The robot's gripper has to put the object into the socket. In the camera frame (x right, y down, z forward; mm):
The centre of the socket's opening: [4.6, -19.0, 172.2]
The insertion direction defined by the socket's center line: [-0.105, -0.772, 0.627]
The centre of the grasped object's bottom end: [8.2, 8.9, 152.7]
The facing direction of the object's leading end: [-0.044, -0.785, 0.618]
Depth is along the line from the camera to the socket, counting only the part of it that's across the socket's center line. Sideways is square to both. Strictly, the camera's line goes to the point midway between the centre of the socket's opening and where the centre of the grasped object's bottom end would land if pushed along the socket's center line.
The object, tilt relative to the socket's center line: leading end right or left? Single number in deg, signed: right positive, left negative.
4
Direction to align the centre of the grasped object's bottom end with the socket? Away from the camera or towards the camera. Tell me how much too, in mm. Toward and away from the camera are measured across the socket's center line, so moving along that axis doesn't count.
2.5 mm towards
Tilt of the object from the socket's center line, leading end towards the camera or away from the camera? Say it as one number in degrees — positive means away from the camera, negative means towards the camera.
0
